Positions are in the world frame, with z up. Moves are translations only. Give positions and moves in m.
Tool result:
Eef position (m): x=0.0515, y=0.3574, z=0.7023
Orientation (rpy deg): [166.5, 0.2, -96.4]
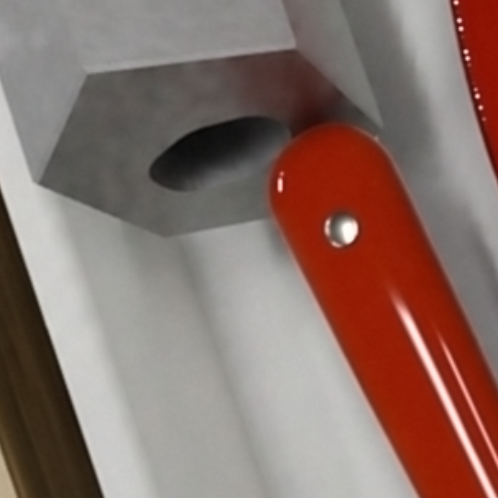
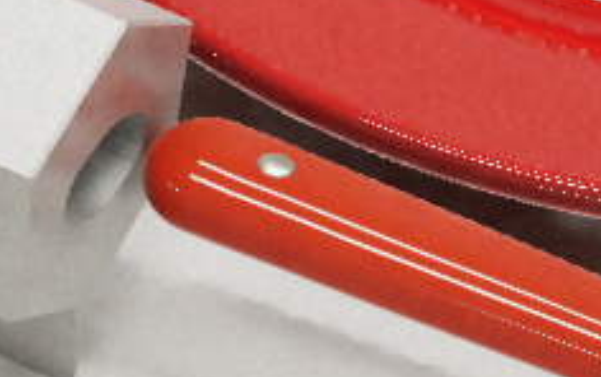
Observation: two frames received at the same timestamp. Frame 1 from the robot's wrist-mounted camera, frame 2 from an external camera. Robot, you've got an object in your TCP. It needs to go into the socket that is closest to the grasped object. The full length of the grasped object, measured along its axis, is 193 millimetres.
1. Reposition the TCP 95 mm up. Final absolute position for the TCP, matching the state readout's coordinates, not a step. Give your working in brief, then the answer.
Now at x=0.0515, y=0.3574, z=0.7023
Move by x=0.0000, y=0.0000, z=0.0950
x: 0.0515 + 0.0000 = 0.0515
y: 0.3574 + 0.0000 = 0.3574
z: 0.7023 + 0.0950 = 0.7973
Answer: x=0.0515, y=0.3574, z=0.7973
